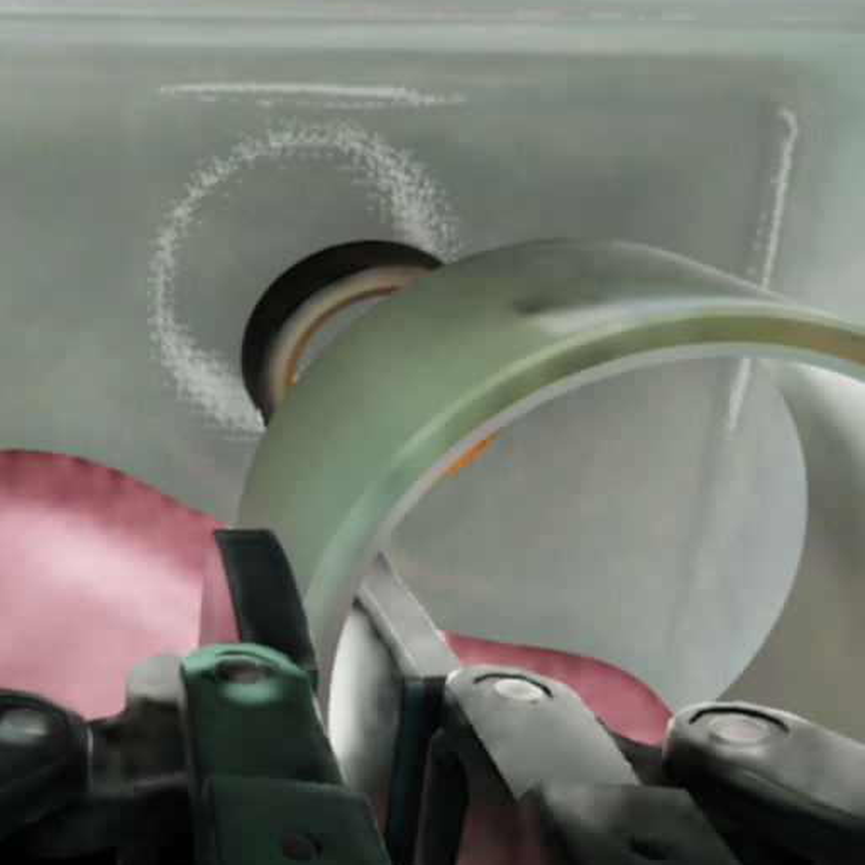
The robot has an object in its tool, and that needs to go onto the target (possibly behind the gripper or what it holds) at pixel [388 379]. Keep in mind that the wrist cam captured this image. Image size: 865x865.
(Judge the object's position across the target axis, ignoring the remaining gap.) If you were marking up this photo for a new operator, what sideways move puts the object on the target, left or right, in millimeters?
Left, 5.5 mm

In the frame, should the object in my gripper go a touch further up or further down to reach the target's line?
up
